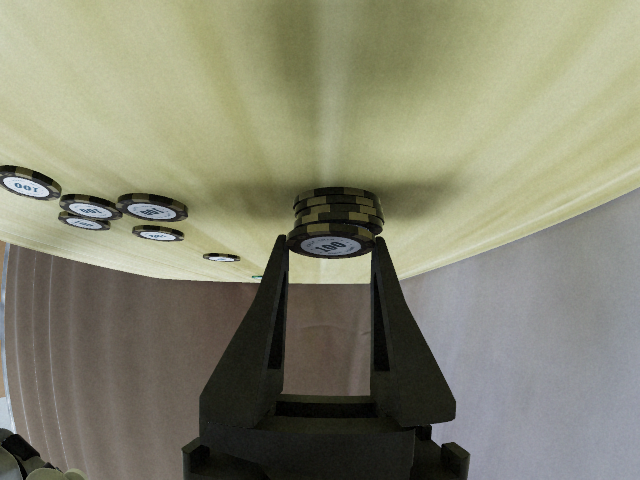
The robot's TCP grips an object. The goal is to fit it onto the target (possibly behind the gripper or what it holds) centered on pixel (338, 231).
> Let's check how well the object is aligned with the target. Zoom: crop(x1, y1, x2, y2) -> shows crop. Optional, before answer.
crop(250, 150, 420, 320)
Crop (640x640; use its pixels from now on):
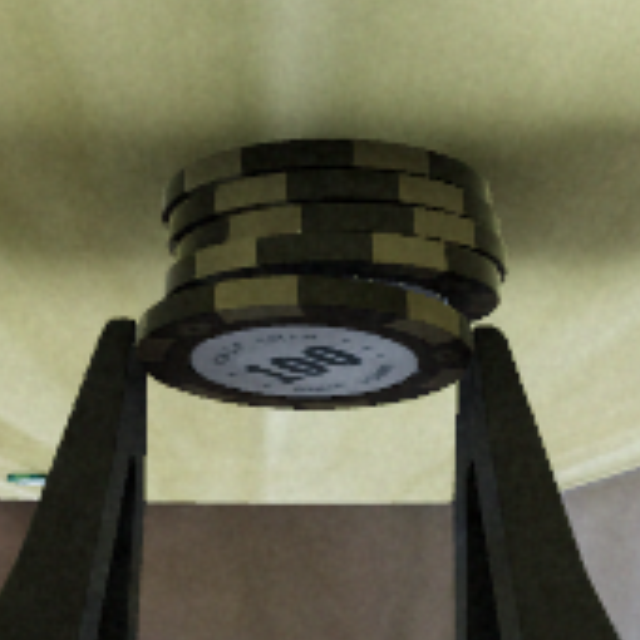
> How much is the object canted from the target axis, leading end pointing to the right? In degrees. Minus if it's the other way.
1
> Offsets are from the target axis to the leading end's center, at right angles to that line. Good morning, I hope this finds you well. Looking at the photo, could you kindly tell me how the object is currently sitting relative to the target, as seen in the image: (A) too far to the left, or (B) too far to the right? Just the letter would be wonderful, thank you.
A
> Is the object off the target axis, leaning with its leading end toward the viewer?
no
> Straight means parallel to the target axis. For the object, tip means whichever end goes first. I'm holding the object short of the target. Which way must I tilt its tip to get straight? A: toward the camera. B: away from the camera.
A
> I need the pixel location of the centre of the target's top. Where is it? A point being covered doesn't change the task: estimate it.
(332, 308)
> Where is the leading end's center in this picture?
(304, 339)
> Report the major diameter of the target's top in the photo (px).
335 px
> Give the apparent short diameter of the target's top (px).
81 px
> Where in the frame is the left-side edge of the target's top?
(163, 309)
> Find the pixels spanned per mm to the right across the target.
8.4
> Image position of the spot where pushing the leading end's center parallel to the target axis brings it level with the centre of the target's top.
(304, 309)
